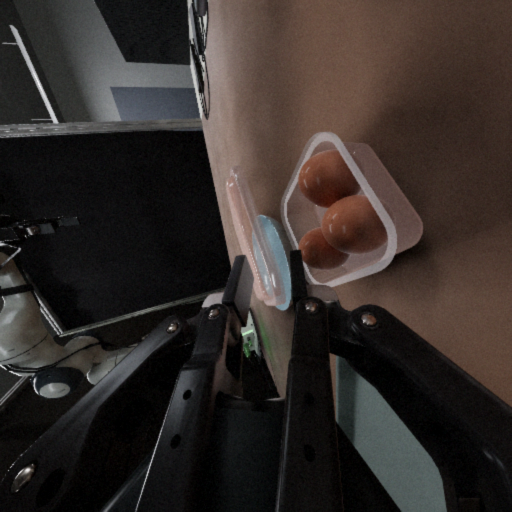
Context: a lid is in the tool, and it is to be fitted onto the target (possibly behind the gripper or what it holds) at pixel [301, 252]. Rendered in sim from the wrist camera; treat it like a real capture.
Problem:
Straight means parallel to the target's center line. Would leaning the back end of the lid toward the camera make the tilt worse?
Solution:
No
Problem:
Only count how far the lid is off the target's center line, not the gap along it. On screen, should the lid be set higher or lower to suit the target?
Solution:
lower
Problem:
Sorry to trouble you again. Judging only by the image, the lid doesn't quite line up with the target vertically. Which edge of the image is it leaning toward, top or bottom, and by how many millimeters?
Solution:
Top, 14.8 mm
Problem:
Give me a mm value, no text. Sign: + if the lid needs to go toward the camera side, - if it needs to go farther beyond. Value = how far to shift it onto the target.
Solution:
8.3
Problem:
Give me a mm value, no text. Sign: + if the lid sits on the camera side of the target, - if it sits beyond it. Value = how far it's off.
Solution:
-8.3
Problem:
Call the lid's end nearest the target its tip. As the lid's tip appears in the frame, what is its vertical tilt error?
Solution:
Tip tilted up
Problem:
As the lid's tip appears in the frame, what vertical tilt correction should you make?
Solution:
Tip tilted down
